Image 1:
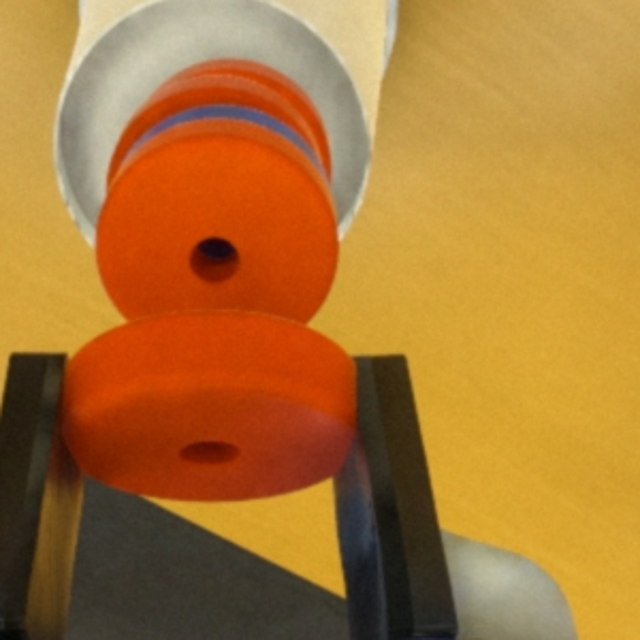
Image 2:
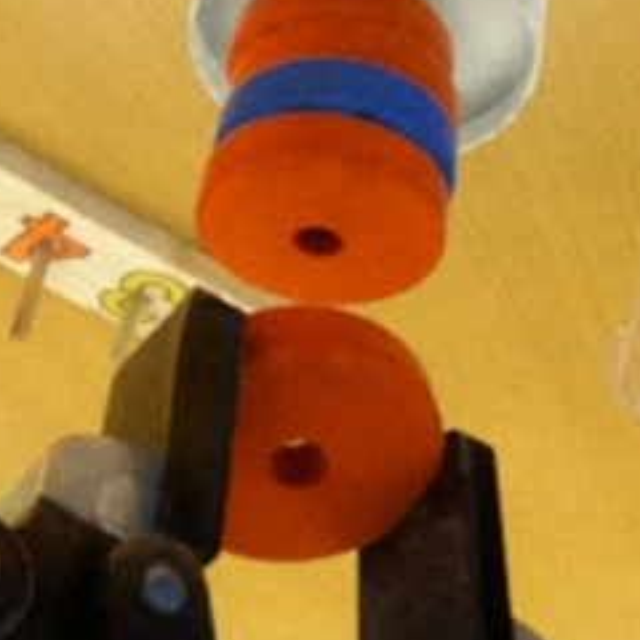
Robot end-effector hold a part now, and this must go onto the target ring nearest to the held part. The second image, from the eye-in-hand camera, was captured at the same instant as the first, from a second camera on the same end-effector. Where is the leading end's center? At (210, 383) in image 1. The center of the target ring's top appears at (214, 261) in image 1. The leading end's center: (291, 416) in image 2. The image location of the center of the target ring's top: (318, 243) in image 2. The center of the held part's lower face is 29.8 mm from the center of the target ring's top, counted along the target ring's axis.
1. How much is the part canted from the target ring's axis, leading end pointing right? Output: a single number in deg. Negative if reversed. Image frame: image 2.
-11
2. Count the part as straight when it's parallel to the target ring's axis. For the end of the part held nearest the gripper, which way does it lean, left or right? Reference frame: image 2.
right
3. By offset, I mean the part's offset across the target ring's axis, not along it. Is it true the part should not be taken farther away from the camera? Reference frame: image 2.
No
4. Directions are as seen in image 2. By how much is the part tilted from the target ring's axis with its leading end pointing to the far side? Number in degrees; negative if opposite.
+26
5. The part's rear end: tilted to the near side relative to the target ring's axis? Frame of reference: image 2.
yes
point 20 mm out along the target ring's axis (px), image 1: (204, 330)
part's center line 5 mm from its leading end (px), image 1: (210, 418)
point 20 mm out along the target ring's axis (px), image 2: (301, 361)
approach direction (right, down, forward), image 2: [0.12, -0.74, 0.66]
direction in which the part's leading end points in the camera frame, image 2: [-0.10, -0.39, 0.91]
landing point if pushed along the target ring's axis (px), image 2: (317, 234)
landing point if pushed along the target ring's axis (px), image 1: (223, 272)
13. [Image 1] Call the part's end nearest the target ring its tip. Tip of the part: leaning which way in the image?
Left
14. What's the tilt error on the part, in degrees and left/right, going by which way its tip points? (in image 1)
6° left
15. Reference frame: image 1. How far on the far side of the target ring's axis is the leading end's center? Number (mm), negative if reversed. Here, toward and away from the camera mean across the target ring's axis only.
+1.7
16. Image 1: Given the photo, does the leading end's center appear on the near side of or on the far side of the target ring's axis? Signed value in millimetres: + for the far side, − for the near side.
+1.7
